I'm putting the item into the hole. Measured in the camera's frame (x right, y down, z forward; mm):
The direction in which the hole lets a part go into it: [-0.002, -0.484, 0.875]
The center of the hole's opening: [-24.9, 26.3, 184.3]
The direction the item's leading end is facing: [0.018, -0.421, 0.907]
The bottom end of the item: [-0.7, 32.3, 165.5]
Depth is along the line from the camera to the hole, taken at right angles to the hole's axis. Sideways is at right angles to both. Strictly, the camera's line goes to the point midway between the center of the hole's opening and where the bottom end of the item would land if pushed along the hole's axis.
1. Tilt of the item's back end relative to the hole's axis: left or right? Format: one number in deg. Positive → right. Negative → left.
-2
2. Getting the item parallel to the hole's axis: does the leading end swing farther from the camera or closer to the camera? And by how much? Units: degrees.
closer, 4 degrees
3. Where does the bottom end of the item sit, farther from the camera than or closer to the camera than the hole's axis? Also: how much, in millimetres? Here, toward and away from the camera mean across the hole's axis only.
closer, 6.6 mm
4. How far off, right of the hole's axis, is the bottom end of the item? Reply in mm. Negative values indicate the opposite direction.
23.6
